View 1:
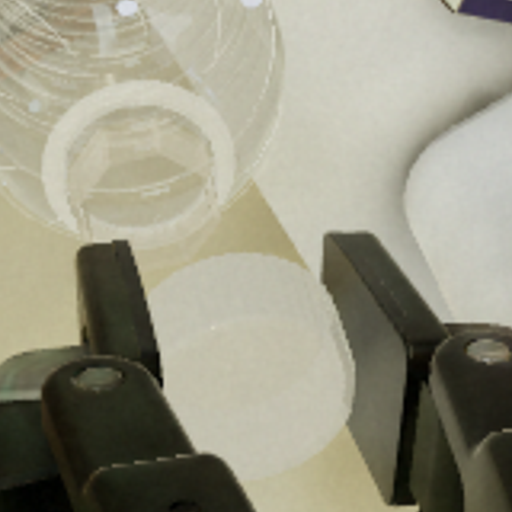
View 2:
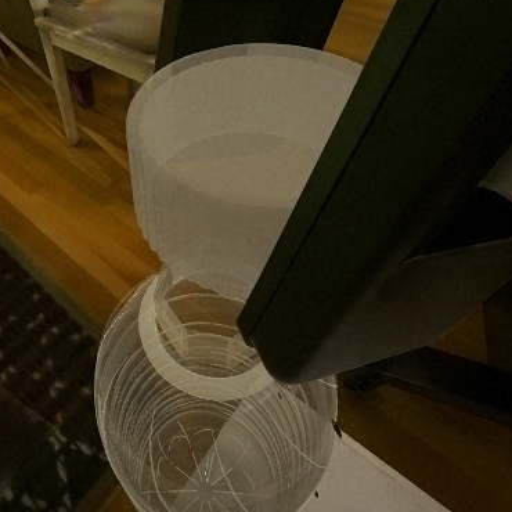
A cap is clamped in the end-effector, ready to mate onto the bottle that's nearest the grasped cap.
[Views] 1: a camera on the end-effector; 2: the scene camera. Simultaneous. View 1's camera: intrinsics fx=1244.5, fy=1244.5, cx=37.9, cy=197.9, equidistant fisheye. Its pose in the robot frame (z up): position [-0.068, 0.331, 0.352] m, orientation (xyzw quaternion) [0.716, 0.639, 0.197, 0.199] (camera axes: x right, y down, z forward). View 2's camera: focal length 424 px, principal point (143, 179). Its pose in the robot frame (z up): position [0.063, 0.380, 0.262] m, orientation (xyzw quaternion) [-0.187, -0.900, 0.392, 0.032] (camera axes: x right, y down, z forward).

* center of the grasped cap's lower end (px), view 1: (232, 340)
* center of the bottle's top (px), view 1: (147, 212)
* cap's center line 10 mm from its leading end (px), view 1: (244, 388)
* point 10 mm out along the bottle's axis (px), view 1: (153, 248)
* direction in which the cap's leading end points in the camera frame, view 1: [-0.03, -0.53, 0.85]
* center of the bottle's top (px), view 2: (215, 285)
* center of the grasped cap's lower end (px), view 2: (252, 196)
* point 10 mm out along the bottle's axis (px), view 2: (217, 253)
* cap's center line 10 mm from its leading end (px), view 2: (261, 132)
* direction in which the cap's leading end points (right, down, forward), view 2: [0.08, 0.72, 0.69]
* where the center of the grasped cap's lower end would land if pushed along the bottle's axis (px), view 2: (236, 323)
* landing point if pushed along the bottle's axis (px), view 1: (200, 208)

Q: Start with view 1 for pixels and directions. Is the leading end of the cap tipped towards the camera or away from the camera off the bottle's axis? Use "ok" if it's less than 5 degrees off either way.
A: ok
